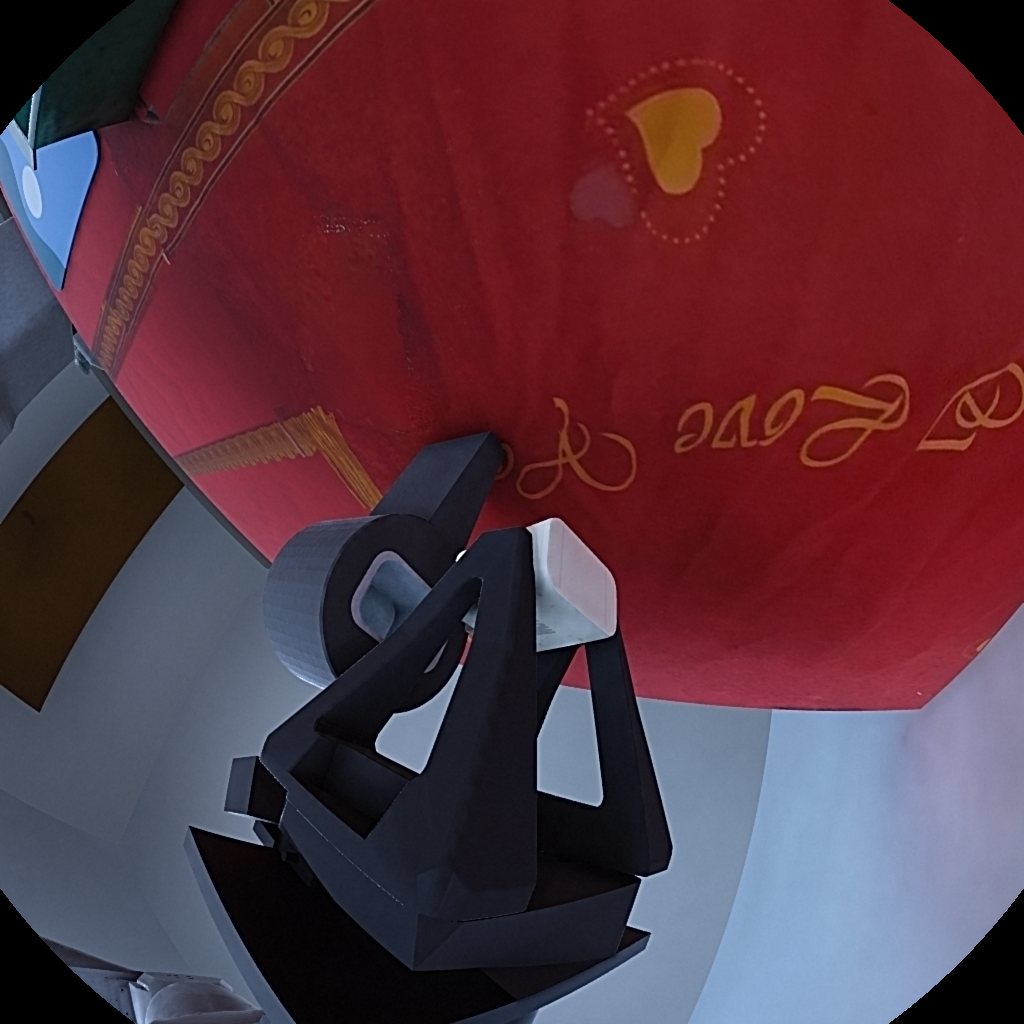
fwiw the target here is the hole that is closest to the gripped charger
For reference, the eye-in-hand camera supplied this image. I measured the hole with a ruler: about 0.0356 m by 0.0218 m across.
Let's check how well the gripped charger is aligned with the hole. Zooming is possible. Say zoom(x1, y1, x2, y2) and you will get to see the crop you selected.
zoom(290, 400, 640, 750)
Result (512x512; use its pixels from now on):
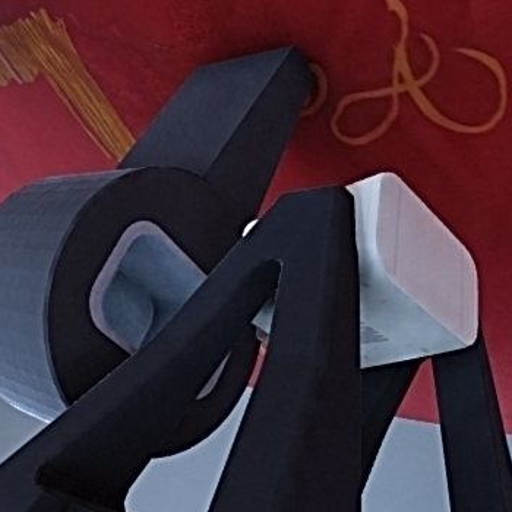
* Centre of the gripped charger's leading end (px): (239, 314)
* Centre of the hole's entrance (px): (172, 314)
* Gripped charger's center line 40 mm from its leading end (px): (404, 270)
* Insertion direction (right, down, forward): [-0.83, 0.07, 0.56]
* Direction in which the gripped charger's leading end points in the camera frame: [-0.79, 0.32, 0.52]

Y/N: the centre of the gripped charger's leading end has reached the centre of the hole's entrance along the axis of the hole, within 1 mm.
No
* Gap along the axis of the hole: 10.8 mm
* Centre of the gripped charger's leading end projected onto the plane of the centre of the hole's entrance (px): (202, 310)

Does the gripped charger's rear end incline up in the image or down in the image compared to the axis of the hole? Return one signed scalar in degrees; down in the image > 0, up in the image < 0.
-15

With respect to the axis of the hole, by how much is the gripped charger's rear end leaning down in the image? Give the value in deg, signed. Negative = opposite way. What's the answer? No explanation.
-15

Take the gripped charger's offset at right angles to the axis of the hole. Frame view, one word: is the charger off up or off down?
up

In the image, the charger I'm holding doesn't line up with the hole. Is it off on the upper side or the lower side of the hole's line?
upper

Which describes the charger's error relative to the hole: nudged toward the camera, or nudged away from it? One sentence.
It's nudged away from the camera.

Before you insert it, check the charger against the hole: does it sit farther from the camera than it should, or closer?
Farther

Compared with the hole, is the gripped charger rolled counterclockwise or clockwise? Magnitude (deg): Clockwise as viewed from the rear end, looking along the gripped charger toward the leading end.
Counterclockwise, 5°
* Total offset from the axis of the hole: 9.0 mm
